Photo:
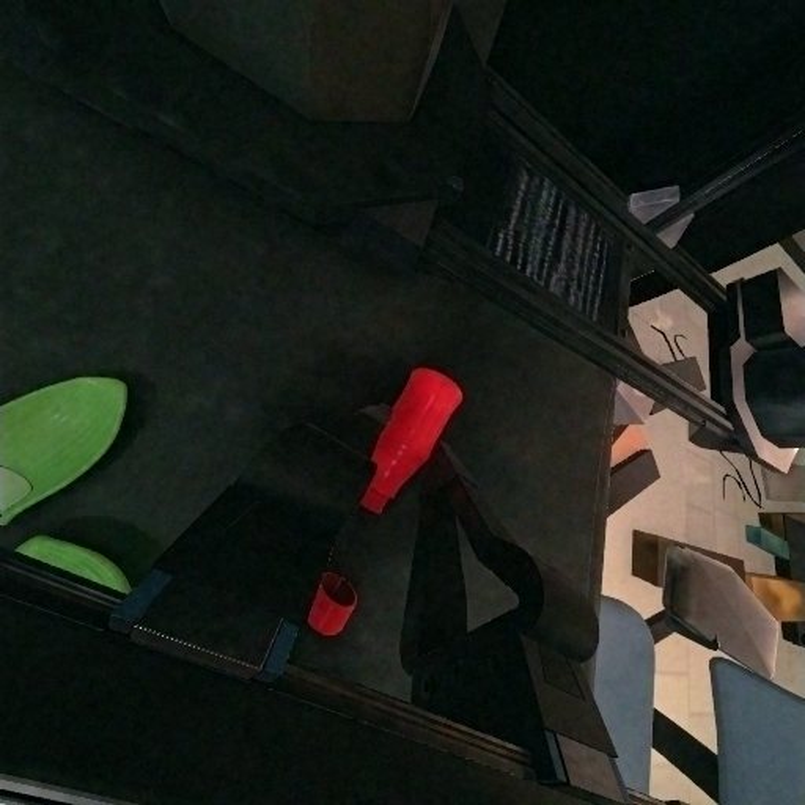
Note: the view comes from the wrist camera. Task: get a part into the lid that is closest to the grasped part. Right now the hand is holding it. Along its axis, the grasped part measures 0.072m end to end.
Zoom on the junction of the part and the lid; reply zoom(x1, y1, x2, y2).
zoom(150, 360, 460, 670)
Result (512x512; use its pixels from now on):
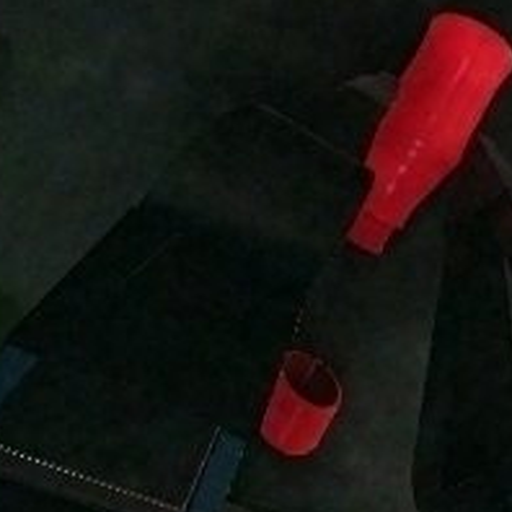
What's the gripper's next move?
Move the part 9.0 mm right and 3.7 mm away from the camera. Then guide it straight in.
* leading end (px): [357, 237]
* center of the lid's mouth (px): [310, 378]
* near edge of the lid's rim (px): [301, 396]
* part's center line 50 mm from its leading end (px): [443, 92]
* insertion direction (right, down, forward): [-0.53, 0.83, -0.19]
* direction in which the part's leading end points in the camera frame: [-0.52, 0.83, -0.20]
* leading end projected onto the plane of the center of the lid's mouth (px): [280, 365]
